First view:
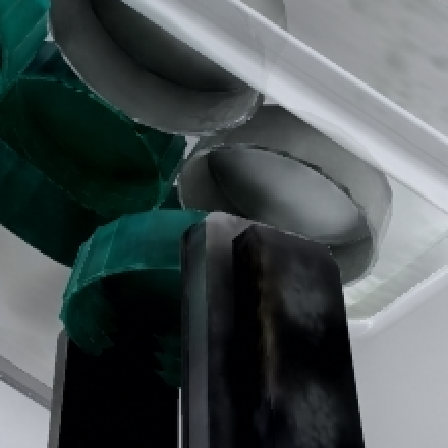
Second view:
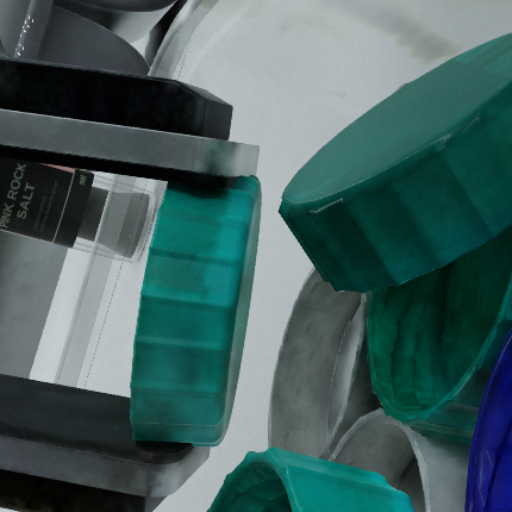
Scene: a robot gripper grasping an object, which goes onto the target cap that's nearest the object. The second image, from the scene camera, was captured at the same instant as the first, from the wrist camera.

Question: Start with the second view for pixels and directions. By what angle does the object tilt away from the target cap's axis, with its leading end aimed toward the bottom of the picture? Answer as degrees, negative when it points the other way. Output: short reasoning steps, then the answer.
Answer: Leading end at (244, 310)
10 mm back along its center line: (175, 301)
If it were straight, that would be at (178, 293)
The difference has a component of 7.8 px toward the bottom of the picture
At about 6.95 px/mm, that's 7.8 / 6.95 = 1.1 mm
Its tail end leans asin(1.1 / 10) = 6° that way, so its leading end points toward the top of the picture
Answer: -6
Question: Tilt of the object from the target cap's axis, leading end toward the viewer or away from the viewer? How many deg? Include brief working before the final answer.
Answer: If it were straight, the object would be seen about 76° from end-on
It's seen about 93° from end-on
Its tail end leans 93 - 76 = 17° away from the viewer, so its leading end points toward the viewer
Answer: Toward, 17°
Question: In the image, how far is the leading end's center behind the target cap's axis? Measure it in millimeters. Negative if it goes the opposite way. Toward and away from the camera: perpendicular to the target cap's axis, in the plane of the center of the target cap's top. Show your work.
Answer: The second view: leading end at (244, 310), target cap at (311, 360)
The first view: leading end at (191, 272), target cap at (273, 222)
Let g be the gap along the axis, d the offset away from the second view's camera, and s the offset downward in the second view
s ≈ -5.1 mm
In the second view it looks 11.4 mm out along the axis: 0.95 g + 0.32 d + 0.01 s = 11.4
In the first view it looks -9.3 mm across the axis (right is positive): 0.98 d + 0.2 s = -9.3
Solving: g = 14.9 mm, d = -8.4 mm
Answer: -8.4
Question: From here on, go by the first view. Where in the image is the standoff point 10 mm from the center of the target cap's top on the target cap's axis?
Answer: (253, 265)
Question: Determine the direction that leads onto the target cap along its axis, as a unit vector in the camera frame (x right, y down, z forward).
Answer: [0.38, -0.65, 0.66]
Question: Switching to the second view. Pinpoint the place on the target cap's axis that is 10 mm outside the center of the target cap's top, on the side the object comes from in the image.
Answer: (252, 346)
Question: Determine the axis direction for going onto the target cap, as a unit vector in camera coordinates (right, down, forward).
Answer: [0.90, 0.27, 0.35]
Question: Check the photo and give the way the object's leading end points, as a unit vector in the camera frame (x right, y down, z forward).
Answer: [0.99, 0.14, 0.09]
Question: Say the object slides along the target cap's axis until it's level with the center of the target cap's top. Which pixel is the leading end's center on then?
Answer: (336, 333)
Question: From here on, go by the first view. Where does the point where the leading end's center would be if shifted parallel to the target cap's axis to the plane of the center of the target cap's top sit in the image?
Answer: (224, 210)
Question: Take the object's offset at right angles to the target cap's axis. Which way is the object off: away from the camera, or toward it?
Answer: away
